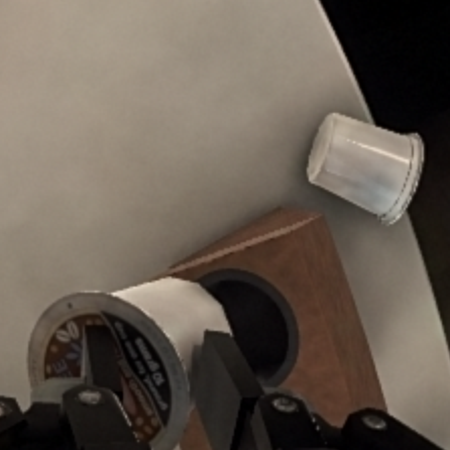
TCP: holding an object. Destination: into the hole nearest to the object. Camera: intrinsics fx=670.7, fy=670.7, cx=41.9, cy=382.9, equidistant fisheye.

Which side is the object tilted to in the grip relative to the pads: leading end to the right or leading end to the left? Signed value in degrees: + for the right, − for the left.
37
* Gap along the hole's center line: 62 mm
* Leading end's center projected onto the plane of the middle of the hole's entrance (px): (246, 289)

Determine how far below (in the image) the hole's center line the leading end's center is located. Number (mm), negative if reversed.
-20

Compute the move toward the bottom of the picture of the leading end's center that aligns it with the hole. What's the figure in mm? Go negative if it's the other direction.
20
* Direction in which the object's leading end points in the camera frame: [0.60, -0.35, 0.72]
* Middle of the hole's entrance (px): (235, 334)
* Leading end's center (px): (179, 333)
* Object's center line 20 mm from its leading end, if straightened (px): (149, 353)
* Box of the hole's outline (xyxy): [185, 279, 288, 387]
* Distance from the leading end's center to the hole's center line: 20 mm
